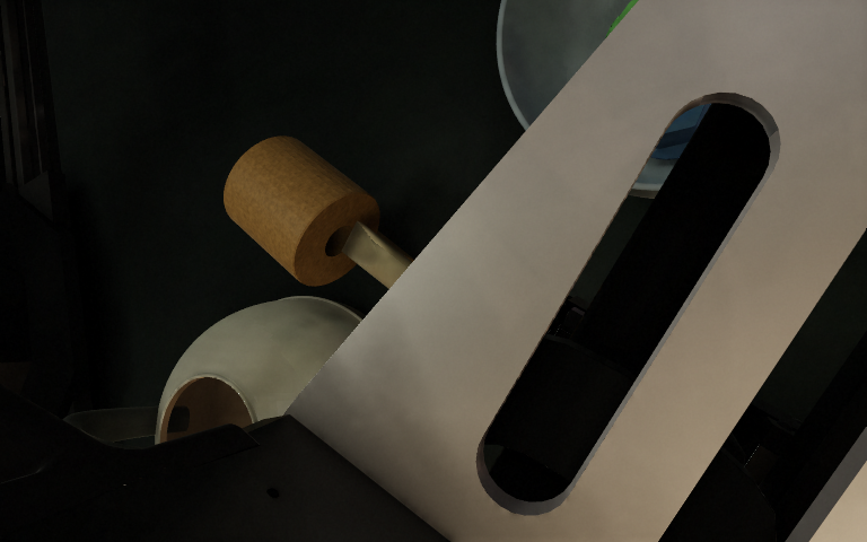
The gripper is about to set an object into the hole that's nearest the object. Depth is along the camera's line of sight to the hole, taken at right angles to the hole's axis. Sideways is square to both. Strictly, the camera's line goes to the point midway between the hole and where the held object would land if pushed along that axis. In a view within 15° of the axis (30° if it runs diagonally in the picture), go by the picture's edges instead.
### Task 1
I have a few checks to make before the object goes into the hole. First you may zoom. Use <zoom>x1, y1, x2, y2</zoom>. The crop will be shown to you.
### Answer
<zoom>290, 190, 410, 310</zoom>
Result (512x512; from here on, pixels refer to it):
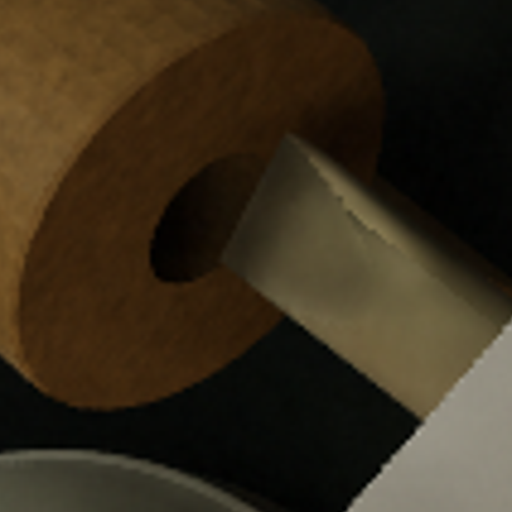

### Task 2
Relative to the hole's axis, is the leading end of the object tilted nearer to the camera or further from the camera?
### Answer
Further

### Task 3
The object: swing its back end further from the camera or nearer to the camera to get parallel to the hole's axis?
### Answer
Further

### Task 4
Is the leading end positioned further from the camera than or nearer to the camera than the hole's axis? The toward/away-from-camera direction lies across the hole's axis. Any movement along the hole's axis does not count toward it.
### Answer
Further

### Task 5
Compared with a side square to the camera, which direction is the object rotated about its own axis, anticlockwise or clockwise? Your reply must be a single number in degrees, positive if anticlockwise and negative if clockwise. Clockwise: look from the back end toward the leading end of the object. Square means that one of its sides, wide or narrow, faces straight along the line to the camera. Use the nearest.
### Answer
16

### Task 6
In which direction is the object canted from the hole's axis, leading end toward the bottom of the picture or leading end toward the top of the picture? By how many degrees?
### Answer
Down, 1°
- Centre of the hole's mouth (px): (209, 218)
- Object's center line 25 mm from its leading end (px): (423, 325)
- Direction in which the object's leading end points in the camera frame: [-0.62, -0.46, 0.63]
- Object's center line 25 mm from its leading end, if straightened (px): (454, 355)
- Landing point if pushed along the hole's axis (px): (253, 191)
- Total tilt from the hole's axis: 14°
